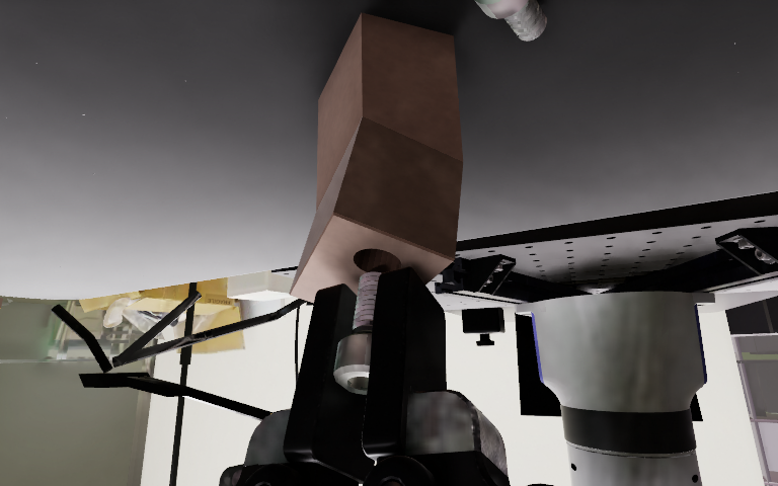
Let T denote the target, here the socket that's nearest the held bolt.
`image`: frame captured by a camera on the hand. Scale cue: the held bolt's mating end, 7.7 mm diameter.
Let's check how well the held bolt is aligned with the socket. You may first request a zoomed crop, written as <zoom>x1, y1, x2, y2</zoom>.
<zoom>280, 230, 480, 430</zoom>
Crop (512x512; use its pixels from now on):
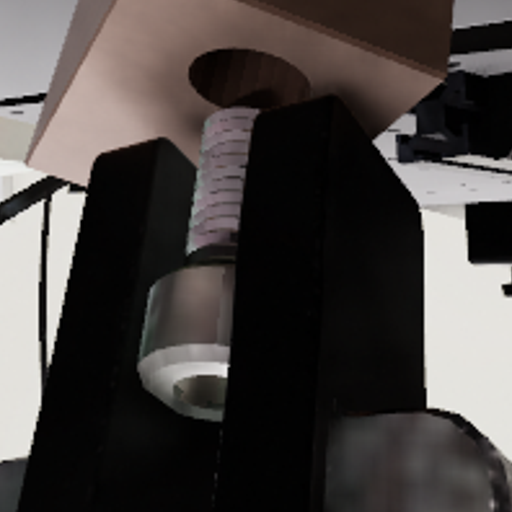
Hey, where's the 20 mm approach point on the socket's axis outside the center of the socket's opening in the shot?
(204, 300)
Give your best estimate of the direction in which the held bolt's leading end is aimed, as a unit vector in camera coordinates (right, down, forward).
[0.07, -0.75, 0.66]
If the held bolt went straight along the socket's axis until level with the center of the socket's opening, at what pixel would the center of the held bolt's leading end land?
(247, 123)
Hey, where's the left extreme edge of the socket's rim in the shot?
(187, 71)
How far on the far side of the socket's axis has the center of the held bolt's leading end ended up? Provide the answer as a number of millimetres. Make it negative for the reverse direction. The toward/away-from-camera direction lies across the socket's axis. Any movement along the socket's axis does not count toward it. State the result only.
6.8
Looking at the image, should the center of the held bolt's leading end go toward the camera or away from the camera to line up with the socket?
toward
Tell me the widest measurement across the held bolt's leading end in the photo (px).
84
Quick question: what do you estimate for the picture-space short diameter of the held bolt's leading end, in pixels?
49
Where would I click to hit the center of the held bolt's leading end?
(245, 132)
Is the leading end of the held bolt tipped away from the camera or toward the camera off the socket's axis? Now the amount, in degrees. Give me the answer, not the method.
7° away
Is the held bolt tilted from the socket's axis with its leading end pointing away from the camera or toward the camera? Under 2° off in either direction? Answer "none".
away
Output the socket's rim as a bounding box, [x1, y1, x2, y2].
[187, 47, 312, 117]
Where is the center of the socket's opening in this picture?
(249, 84)
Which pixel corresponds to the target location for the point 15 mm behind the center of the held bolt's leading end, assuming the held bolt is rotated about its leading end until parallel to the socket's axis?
(213, 285)
